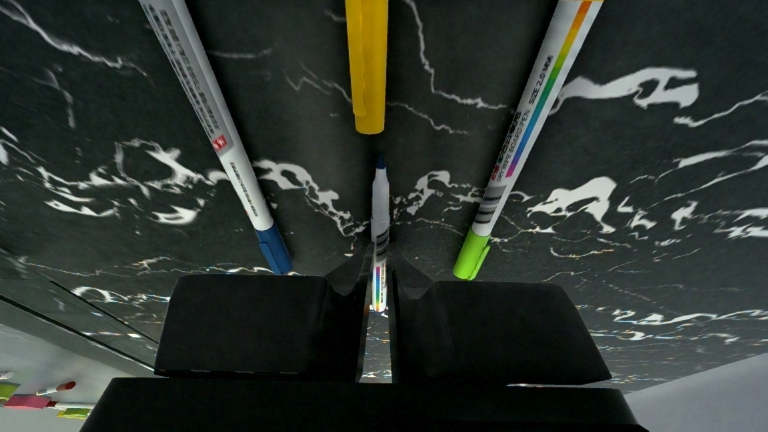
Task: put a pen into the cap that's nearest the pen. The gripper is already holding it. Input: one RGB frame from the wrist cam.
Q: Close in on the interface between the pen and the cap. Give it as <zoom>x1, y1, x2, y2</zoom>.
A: <zoom>320, 100, 440, 220</zoom>
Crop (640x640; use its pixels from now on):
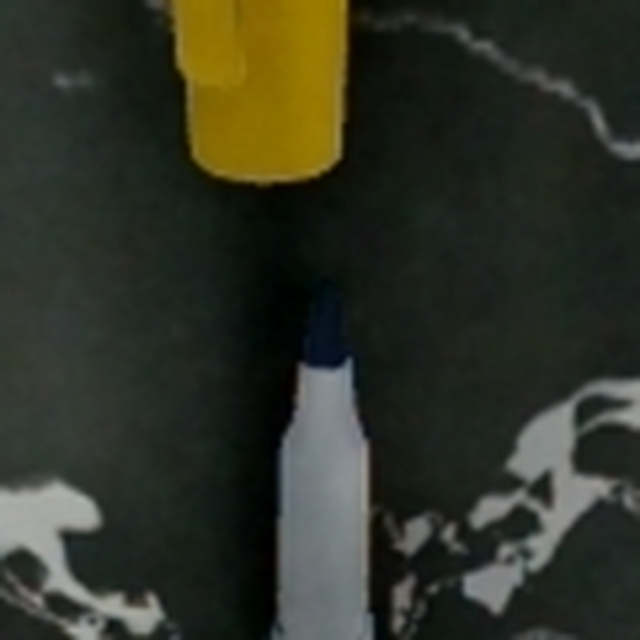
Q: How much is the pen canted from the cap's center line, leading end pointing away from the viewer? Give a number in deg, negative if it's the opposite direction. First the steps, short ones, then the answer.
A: Leading end at (327, 277)
30 mm back along its center line: (323, 567)
If it were straight, that would be at (324, 556)
The difference has a component of 11.0 px toward the viewer
At about 6.67 px/mm, that's 11.0 / 6.67 = 1.6 mm
Its tail end leans asin(1.6 / 30) = 3° that way, so its leading end points away from the viewer
So: 3
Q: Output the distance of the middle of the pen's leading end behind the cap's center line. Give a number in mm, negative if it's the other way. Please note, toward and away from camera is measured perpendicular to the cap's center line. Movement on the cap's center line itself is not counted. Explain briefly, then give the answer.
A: Leading end at (327, 277), cap at (266, 151)
Gap along the axis ≈ 12.3 mm
Pushed straight in, it lands at (328, 128)
Its miss has a component of 23.3 px away from the viewer
Scale that way ≈ 5.5 px/mm
Offset = 23.3 / 5.5 = 4.2 mm
So: 4.2
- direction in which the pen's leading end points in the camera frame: [0.02, -0.76, -0.64]
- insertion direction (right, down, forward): [0.02, -0.73, -0.69]
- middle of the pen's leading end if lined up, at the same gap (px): (270, 303)
